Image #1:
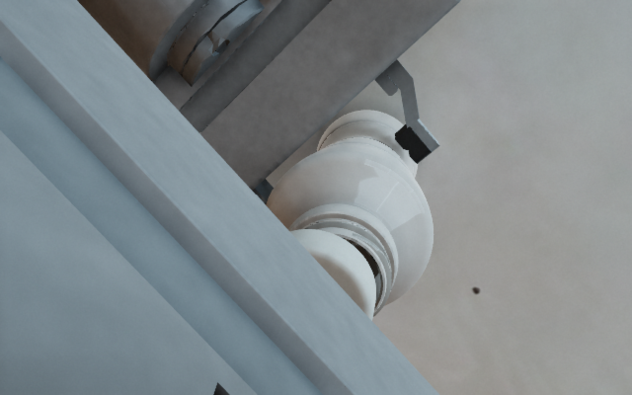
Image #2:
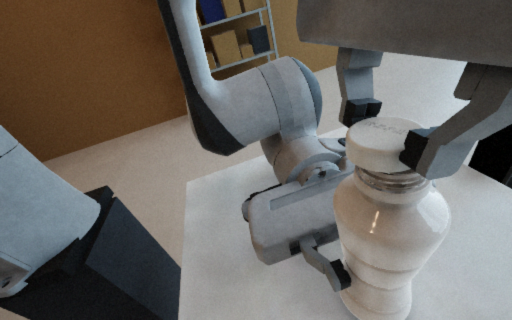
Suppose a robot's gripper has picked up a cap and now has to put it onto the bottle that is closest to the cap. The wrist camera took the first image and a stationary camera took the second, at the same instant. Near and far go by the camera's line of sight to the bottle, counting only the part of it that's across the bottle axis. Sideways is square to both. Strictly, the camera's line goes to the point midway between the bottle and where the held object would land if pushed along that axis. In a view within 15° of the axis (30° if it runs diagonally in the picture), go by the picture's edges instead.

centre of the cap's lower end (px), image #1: (312, 287)
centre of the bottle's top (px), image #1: (332, 282)
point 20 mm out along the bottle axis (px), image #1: (322, 317)
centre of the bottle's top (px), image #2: (393, 156)
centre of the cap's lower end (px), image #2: (382, 151)
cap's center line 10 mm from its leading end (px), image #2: (383, 136)
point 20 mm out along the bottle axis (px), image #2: (398, 125)
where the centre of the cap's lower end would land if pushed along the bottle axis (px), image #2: (381, 155)
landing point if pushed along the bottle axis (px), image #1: (314, 283)
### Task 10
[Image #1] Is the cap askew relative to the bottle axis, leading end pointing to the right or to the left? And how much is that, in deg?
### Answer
right, 1°
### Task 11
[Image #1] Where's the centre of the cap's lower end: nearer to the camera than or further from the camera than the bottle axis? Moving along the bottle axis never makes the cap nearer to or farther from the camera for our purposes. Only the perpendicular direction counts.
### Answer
further
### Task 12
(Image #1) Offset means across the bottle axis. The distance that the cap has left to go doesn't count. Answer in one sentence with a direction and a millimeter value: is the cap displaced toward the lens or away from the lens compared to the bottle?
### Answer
It is displaced 2.0 mm away from the lens.
